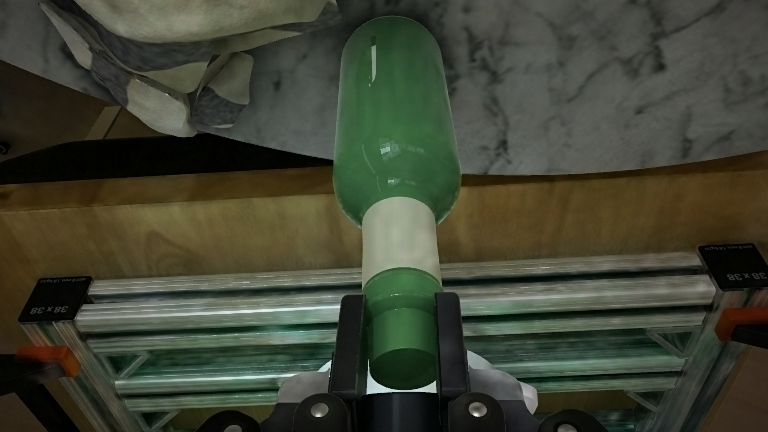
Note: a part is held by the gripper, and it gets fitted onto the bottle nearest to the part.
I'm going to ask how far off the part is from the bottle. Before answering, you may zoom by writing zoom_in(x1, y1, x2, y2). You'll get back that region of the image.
zoom_in(310, 262, 480, 432)
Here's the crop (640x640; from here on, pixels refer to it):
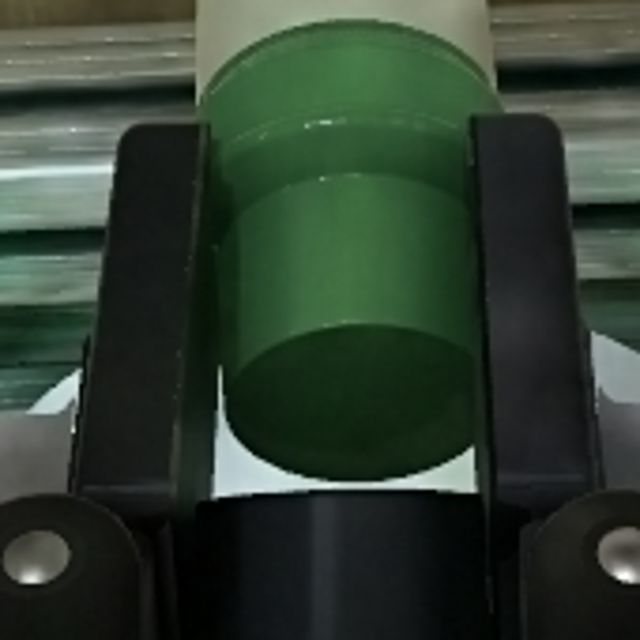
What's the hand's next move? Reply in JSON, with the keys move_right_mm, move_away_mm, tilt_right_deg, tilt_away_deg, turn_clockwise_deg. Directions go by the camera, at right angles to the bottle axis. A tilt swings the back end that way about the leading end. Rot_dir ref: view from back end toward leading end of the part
{"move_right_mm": 1.6, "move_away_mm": 0.0, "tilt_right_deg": 1, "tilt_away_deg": -27, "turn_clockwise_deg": 0}
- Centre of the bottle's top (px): [361, 407]
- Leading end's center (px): [343, 504]
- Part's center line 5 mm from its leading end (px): [345, 579]
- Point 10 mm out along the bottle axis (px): [367, 530]
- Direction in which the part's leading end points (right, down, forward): [-0.02, -0.93, 0.36]
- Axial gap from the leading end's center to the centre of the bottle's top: 7.9 mm
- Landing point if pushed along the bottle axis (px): [339, 408]
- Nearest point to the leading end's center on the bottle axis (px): [366, 503]
